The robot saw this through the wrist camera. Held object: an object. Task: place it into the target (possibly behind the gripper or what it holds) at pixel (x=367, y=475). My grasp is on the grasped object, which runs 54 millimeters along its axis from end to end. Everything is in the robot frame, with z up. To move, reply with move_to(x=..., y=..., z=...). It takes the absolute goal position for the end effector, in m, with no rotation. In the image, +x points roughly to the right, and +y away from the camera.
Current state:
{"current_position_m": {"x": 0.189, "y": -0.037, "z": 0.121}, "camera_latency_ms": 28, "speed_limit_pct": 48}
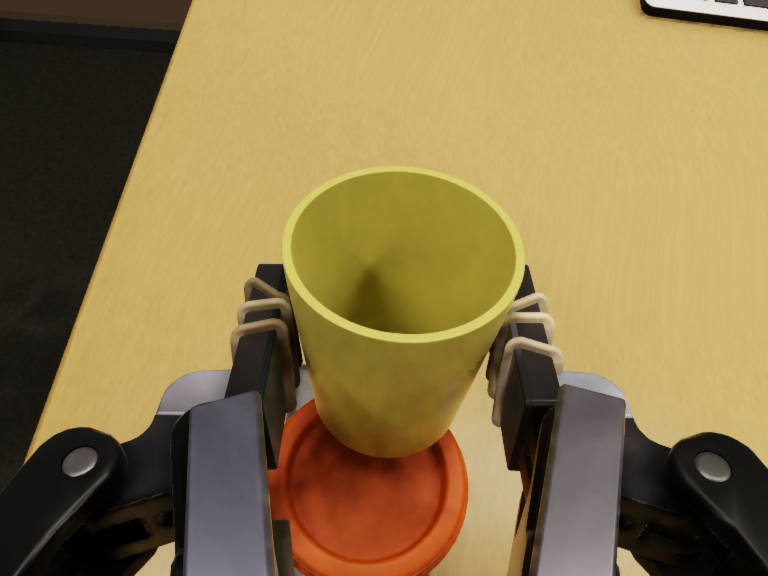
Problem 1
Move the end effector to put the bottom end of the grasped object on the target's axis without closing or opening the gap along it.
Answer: move_to(x=0.185, y=-0.056, z=0.121)
